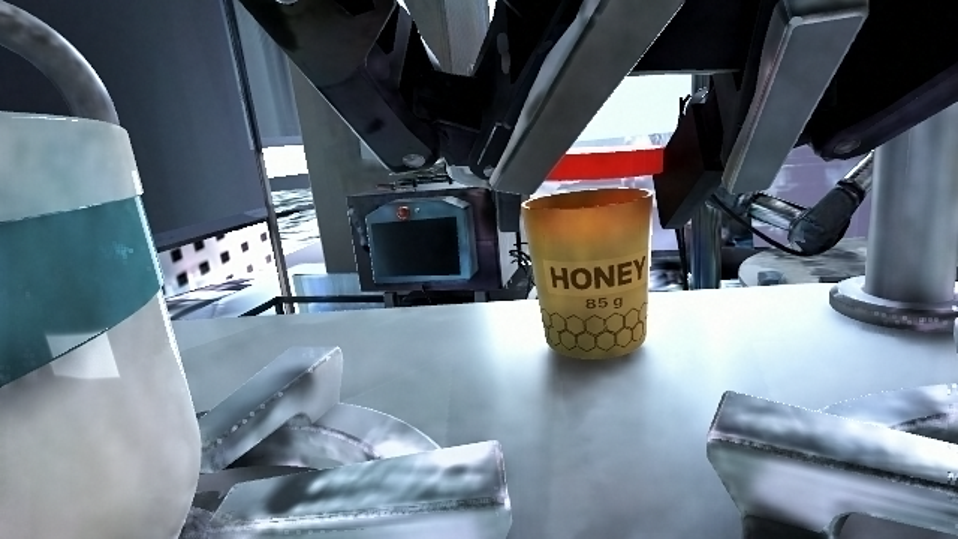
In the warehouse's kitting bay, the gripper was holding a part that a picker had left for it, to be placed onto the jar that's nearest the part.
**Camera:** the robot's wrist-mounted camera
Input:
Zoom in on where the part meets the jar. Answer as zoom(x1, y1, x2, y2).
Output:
zoom(390, 10, 680, 300)
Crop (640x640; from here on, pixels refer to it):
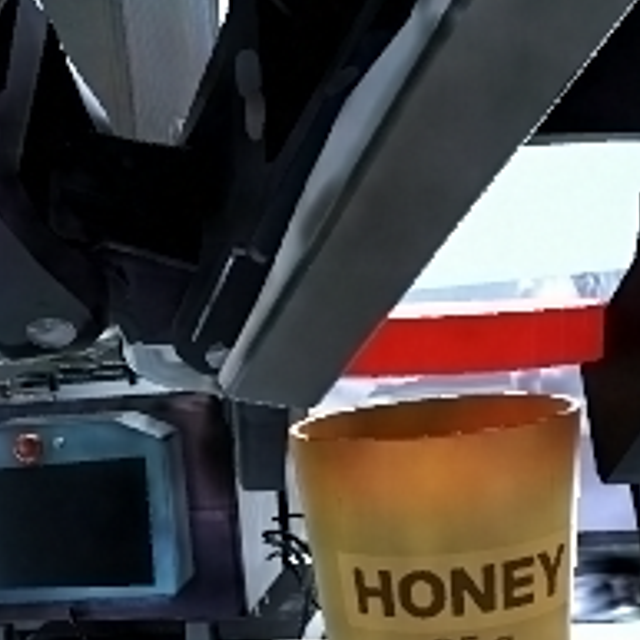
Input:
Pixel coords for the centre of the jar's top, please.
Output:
(430, 413)
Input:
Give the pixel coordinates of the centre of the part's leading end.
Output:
(428, 361)
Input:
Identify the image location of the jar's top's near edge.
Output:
(432, 436)
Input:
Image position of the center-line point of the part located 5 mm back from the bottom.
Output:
(428, 327)
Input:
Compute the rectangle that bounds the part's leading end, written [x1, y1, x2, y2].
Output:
[260, 347, 605, 378]
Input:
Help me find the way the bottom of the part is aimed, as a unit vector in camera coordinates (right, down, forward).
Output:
[0.05, 0.97, 0.25]
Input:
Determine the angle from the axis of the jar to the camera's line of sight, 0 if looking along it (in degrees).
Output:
82
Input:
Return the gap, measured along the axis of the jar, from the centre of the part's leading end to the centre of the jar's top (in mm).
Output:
8.8
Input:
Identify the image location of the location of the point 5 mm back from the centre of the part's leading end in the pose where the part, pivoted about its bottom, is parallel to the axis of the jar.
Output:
(426, 327)
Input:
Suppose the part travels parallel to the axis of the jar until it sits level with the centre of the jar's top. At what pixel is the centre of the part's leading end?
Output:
(431, 420)
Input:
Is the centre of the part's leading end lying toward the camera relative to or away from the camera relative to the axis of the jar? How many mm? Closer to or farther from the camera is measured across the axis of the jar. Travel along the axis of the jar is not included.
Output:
Can't tell exactly from this view: somewhere between 16.0 mm toward and 0.0 mm. A closer look or another angle would help.
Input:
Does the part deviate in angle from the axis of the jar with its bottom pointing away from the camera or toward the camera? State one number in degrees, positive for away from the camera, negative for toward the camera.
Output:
-1
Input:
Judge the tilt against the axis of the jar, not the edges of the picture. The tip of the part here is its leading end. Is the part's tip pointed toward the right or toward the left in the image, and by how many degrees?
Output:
Toward the left, 3°
